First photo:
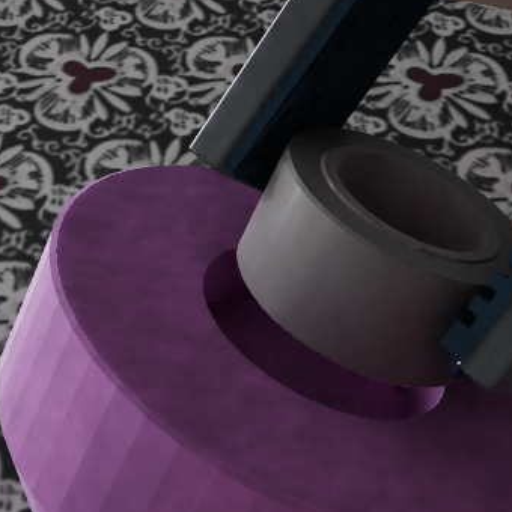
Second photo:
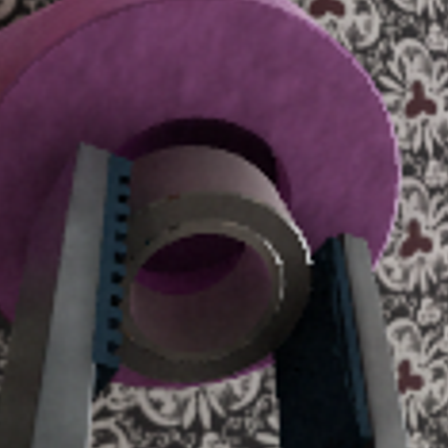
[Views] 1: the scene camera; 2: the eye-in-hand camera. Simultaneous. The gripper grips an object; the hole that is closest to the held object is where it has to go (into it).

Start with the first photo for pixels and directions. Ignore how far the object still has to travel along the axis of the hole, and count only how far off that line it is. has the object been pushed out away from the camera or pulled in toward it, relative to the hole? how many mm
pushed out away from the camera, 3.2 mm
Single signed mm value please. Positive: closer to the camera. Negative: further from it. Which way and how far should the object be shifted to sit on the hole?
3.2
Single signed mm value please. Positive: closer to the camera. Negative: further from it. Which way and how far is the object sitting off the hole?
-3.2
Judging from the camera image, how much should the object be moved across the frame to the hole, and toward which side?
2.0 mm toward the left
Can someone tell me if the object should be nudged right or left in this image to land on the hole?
It should be nudged left.
